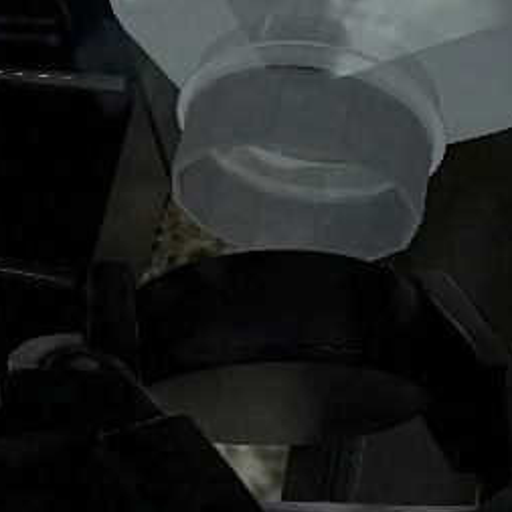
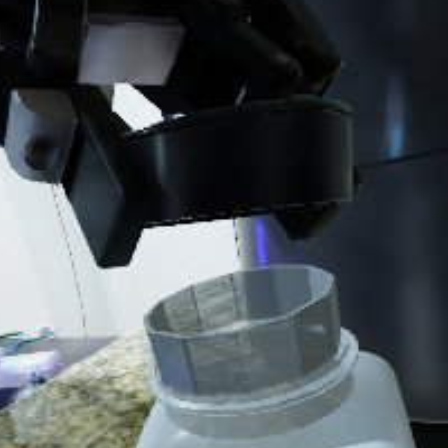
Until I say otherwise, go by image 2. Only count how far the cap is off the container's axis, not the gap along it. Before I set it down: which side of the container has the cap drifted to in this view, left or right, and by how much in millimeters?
Right, 2.0 millimeters
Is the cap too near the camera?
Yes
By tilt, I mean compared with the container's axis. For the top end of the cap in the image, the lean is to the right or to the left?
right
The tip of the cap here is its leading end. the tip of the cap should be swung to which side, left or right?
right
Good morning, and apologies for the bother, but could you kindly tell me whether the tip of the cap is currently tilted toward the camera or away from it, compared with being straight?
Toward
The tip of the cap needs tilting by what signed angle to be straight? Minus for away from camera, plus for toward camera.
-11°
